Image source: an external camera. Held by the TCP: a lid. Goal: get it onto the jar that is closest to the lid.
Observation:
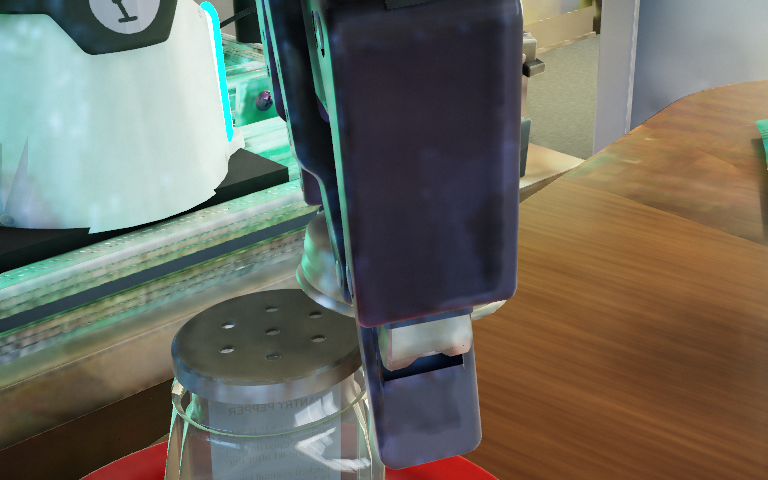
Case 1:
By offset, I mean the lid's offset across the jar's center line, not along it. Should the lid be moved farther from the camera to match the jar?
No
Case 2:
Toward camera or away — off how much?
8.5 mm away from the camera.
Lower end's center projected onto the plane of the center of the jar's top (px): (403, 305)
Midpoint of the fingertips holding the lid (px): (405, 401)
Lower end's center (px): (403, 282)
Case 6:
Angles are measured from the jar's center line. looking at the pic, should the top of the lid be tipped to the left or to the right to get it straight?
left
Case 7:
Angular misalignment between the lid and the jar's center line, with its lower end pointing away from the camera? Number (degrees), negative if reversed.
-3
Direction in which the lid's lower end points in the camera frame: [-0.11, 0.93, 0.35]
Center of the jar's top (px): (273, 330)
